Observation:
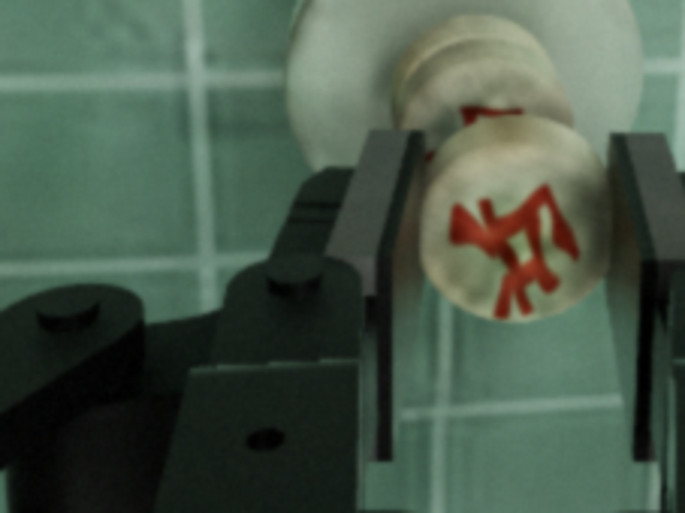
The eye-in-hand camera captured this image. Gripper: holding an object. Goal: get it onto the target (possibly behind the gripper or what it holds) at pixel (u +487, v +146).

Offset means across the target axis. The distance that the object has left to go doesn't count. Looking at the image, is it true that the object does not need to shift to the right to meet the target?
Yes
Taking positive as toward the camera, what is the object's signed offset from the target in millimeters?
-2.0 mm
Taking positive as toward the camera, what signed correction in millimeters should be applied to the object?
+2.0 mm
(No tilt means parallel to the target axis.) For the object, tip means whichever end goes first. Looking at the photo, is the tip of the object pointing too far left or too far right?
It's pointing too far right.
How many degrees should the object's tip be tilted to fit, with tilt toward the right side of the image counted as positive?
-6.7°
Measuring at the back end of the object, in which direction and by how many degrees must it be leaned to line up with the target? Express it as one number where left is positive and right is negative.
-6.7°
